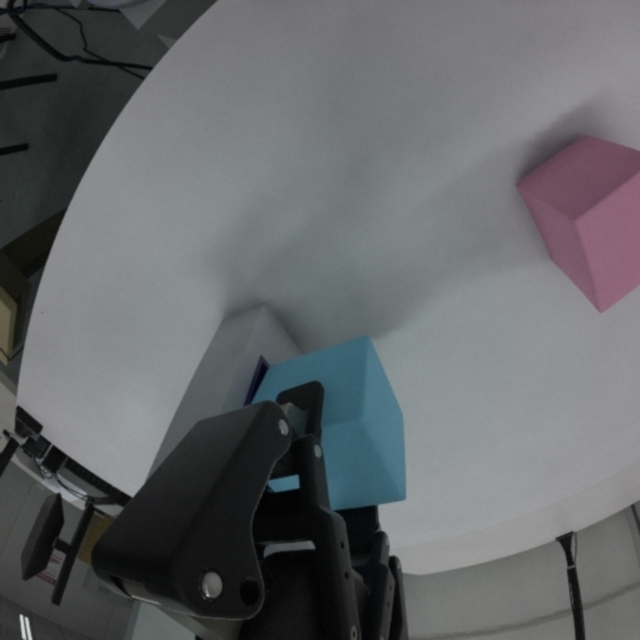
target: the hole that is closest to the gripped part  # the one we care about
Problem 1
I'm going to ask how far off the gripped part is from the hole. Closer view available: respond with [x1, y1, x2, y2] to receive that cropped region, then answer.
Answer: [120, 320, 390, 590]
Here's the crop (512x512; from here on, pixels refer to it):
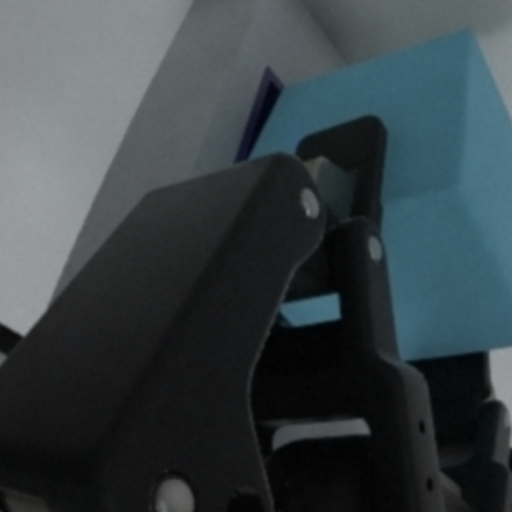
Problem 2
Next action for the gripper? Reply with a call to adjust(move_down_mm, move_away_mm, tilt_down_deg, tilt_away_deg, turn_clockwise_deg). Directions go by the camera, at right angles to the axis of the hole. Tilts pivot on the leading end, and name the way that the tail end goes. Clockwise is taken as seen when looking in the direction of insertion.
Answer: adjust(-2.5, 8.0, 0, -1, -11)
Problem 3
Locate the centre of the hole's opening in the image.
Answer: (305, 217)
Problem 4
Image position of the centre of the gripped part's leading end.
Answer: (305, 225)
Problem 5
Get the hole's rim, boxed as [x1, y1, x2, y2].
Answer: [215, 78, 365, 348]
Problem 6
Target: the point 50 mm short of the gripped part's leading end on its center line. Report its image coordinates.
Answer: (472, 190)
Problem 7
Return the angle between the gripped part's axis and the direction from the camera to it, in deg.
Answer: 58 degrees
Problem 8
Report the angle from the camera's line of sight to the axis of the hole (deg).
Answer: 57 degrees
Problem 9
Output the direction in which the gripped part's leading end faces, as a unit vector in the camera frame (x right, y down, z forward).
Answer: [-0.89, 0.32, 0.33]
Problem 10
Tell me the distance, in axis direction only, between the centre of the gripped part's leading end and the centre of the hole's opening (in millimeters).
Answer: 4.7 mm
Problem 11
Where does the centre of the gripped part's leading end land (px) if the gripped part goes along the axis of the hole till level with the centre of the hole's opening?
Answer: (292, 227)
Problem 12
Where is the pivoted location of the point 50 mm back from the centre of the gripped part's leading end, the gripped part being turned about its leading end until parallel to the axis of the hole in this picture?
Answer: (471, 192)
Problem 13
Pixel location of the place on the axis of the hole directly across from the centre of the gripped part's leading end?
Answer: (318, 214)
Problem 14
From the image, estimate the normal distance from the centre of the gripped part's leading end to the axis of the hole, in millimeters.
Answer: 8.4 mm
